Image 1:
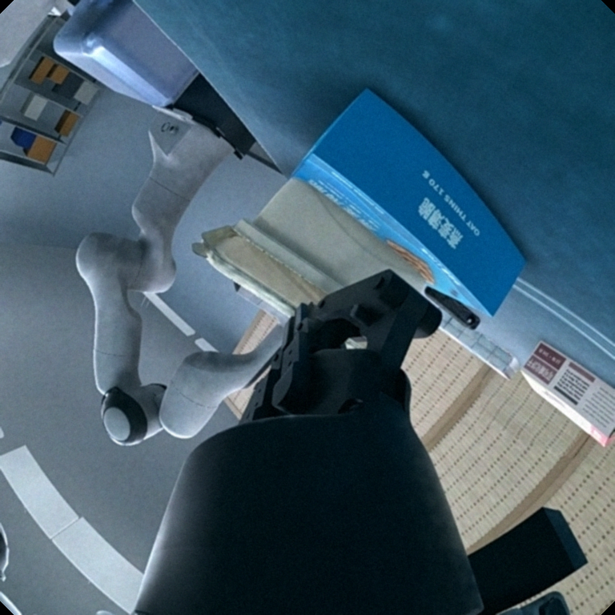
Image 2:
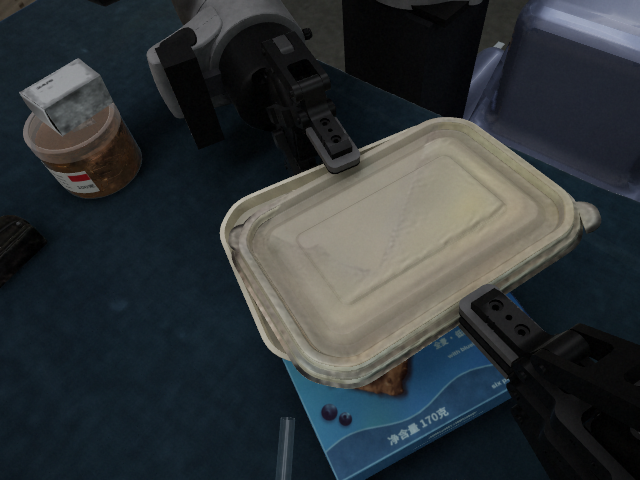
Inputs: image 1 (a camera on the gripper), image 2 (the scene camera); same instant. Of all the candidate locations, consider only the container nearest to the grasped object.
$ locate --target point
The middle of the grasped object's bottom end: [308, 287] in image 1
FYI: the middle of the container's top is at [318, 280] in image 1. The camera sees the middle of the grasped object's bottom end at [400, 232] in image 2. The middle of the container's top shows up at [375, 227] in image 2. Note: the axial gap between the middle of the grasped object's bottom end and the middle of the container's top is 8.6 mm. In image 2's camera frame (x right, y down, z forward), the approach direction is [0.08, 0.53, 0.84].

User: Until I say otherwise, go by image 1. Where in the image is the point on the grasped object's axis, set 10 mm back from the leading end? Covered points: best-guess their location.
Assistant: [301, 297]
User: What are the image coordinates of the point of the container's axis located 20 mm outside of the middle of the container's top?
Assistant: [305, 298]
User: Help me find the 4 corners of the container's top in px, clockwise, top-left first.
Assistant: [227, 228], [238, 222], [365, 309], [416, 356]
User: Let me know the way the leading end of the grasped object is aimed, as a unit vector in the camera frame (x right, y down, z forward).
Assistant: [0.58, -0.77, -0.26]
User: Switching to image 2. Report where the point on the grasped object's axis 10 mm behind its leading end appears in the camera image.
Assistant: [400, 221]
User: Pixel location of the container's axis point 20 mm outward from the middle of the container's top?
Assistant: [375, 208]
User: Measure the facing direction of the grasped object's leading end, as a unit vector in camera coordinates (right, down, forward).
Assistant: [0.14, 0.59, 0.79]
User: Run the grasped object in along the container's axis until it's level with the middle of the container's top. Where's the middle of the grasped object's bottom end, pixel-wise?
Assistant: [399, 240]
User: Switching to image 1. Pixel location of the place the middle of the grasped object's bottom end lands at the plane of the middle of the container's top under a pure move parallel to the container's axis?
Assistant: [314, 279]
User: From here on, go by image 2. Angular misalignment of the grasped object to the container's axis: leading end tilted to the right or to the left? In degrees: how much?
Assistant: Right, 4 degrees
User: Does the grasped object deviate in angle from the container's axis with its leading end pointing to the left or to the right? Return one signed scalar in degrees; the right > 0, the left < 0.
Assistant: 4
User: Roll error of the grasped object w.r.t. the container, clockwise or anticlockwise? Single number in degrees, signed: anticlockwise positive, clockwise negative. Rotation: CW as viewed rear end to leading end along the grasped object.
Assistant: 6
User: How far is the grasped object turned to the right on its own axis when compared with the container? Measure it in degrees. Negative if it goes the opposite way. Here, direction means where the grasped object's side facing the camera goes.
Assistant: 6
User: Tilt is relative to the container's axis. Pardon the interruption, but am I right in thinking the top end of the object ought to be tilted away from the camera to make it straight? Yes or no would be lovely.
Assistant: No
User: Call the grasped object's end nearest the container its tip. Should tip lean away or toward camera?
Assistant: away
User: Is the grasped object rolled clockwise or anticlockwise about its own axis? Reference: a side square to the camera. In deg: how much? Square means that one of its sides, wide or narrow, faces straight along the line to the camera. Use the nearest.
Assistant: Anticlockwise, 36 degrees
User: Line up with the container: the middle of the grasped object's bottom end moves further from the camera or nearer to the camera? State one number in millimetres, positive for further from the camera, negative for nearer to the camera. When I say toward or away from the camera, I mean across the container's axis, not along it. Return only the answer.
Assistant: 8.3
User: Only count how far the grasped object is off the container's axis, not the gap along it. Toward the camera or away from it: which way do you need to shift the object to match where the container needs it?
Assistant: Away
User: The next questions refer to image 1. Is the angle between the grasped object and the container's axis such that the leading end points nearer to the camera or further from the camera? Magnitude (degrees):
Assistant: Nearer, 6 degrees
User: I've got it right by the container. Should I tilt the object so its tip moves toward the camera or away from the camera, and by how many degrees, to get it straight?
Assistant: Tip away from the camera, 6°
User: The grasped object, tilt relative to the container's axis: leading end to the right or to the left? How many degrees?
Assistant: Right, 1 degree
